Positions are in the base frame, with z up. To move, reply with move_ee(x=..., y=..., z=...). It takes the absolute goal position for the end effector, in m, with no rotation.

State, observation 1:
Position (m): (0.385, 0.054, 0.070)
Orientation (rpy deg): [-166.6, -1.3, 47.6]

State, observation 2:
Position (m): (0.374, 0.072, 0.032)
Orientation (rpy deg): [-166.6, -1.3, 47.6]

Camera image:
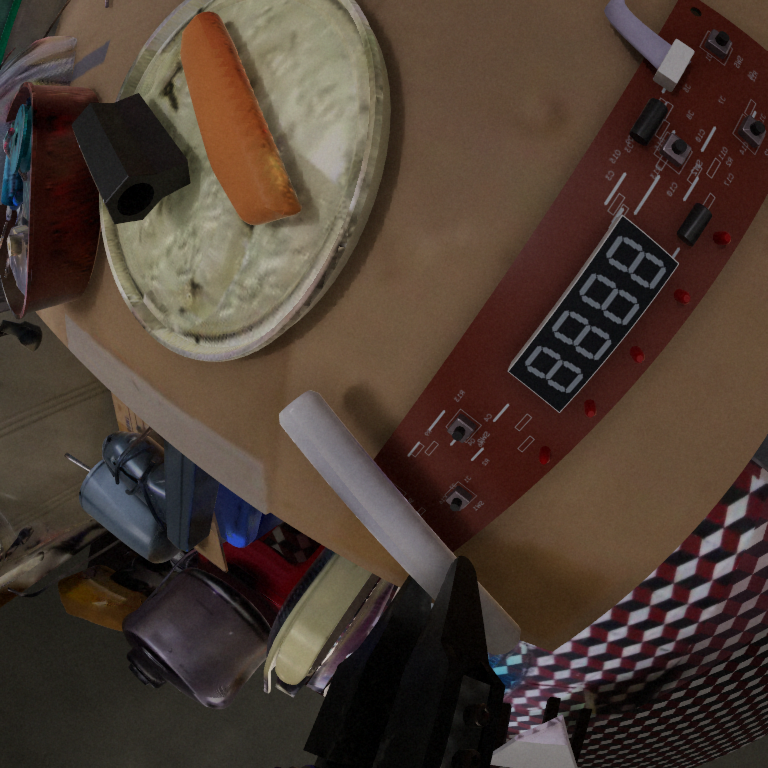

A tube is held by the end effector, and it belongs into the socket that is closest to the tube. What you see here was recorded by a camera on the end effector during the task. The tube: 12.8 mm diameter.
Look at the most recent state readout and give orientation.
[-166.6, -1.3, 47.6]

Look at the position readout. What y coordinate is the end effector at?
0.072 m

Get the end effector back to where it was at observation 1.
move_ee(x=0.385, y=0.054, z=0.070)

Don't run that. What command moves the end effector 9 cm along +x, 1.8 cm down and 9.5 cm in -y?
move_ee(x=0.464, y=-0.023, z=0.014)
